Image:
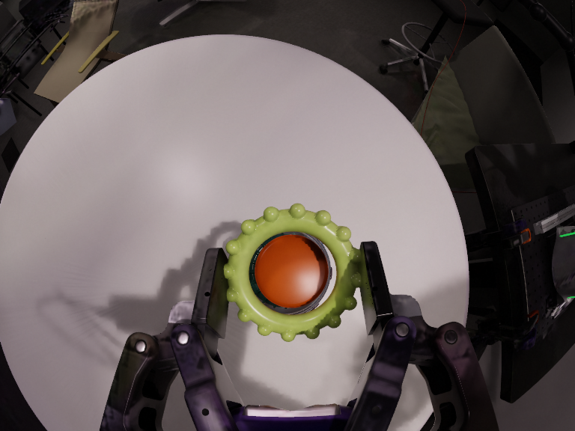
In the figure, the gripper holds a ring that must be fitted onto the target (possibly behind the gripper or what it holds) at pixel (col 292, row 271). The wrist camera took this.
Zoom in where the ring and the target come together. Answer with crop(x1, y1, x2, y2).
crop(180, 150, 380, 350)
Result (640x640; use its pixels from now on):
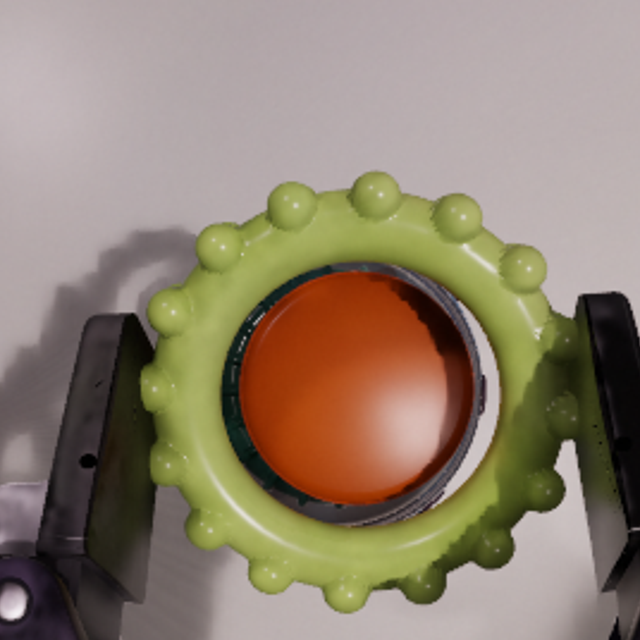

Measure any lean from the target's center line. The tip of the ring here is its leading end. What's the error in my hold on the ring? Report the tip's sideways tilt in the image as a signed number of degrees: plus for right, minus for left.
5°

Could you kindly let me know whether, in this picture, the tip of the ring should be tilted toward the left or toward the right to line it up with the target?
The tip should be tilted toward the left.

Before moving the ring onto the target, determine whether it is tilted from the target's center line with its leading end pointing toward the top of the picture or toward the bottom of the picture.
Up

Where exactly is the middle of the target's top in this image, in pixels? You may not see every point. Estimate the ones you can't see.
(359,388)

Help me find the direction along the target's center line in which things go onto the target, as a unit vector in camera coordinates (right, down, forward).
[-0.06, 0.21, 0.98]

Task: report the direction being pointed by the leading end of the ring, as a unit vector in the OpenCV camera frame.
[0.03, -0.04, 1.00]

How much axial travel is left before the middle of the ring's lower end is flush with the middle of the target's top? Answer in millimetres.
Can't tell exactly when looking along the axis: roughly 0 to 11 mm. A look from the side would help.

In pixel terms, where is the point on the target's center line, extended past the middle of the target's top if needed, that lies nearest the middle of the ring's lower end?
(363,388)

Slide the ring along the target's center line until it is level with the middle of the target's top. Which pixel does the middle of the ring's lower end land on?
(357,388)
